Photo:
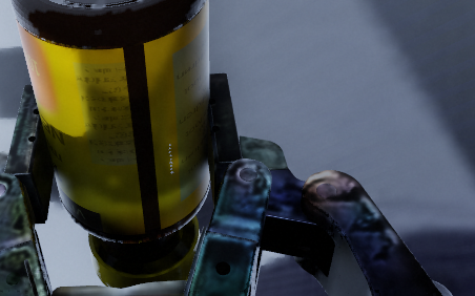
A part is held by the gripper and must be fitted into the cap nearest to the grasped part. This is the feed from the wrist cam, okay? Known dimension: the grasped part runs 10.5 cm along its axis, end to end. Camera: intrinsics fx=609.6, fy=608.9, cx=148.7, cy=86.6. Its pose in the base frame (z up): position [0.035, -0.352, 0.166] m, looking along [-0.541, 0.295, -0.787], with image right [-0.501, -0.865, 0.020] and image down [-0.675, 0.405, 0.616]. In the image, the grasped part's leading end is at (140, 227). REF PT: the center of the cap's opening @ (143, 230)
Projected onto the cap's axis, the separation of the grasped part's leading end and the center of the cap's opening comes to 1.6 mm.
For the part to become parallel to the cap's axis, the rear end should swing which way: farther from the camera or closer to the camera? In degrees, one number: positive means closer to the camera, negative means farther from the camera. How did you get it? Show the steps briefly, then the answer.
Leading end at (140, 227)
50 mm back along its center line: (127, 125)
If it were straight, that would be at (124, 122)
The difference has a component of 3.5 px closer to the camera
At about 2.15 px/mm, that's 3.5 / 2.15 = 1.6 mm
Its rear end leans asin(1.6 / 50) = 2° that way, so its leading end points farther from the camera
Answer: -2

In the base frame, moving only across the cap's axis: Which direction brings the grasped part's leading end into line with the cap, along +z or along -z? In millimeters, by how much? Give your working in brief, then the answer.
Move right ≈ 0.8 mm, along [-0.42, -0.90, -0.11]
Move farther from the camera ≈ -0.4 mm, along [0.04, 0.10, -0.99]
z: 0.8 × -0.11 + -0.4 × -0.99 = 0.3 mm
Answer: 0.3 mm +z

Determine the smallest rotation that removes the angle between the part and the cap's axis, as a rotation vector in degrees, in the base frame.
[1, 2, 1]

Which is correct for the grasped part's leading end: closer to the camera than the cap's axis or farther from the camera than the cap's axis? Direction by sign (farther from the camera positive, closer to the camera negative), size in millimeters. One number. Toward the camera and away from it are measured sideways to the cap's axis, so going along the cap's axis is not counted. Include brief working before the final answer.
Leading end at (140, 227), cap at (143, 230)
Gap along the axis ≈ 1.6 mm
Pushed straight in, it lands at (141, 229)
Its miss has a component of 0.9 px farther from the camera
Scale that way ≈ 2.22 px/mm
Offset = 0.9 / 2.22 = 0.4 mm
Answer: +0.4

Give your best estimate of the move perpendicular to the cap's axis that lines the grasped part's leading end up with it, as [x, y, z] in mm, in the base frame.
[-0.3, -0.7, 0.3]

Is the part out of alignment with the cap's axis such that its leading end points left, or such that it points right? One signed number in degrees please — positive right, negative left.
-1
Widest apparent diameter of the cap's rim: 103 px
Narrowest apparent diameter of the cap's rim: 81 px
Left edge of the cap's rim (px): (92, 238)
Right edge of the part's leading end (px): (182, 220)
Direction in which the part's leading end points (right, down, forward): [0.07, 0.77, 0.64]
